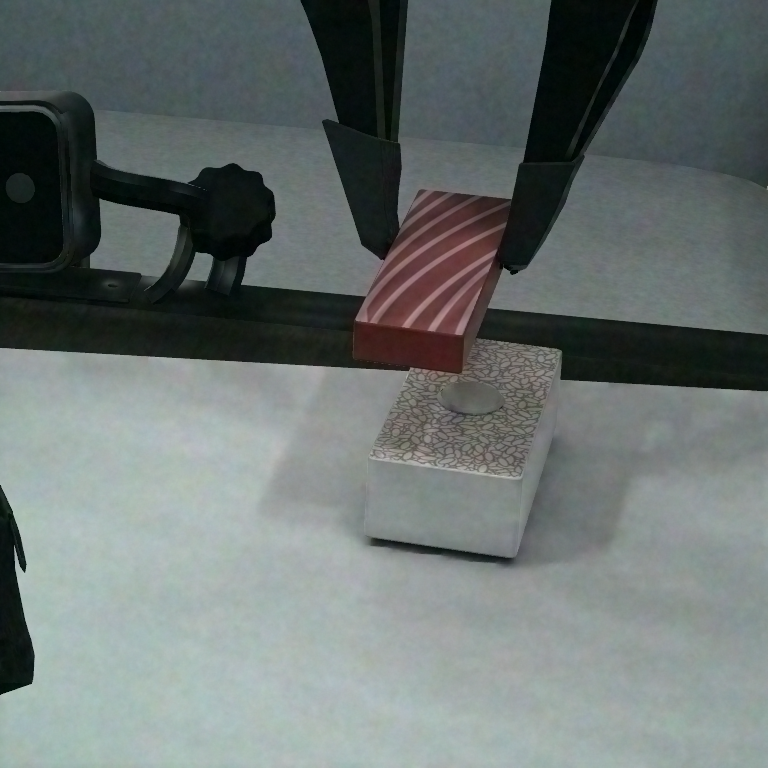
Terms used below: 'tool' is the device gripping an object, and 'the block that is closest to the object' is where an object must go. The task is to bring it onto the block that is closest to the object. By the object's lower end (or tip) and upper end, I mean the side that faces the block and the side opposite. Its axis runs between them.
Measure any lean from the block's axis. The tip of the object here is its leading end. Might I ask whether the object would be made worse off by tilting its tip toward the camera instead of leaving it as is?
No

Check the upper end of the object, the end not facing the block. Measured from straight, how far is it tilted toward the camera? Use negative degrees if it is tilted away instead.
2°

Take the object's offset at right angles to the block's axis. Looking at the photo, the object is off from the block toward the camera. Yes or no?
Yes

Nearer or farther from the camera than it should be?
nearer
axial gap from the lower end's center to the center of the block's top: 26 mm
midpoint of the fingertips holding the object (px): (445, 269)

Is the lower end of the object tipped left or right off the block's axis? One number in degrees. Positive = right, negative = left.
+1
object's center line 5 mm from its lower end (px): (438, 276)
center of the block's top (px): (471, 395)
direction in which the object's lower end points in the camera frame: [-0.04, 0.89, 0.46]
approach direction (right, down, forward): [-0.05, 0.90, 0.43]
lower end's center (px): (437, 295)
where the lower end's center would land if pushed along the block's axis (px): (431, 396)
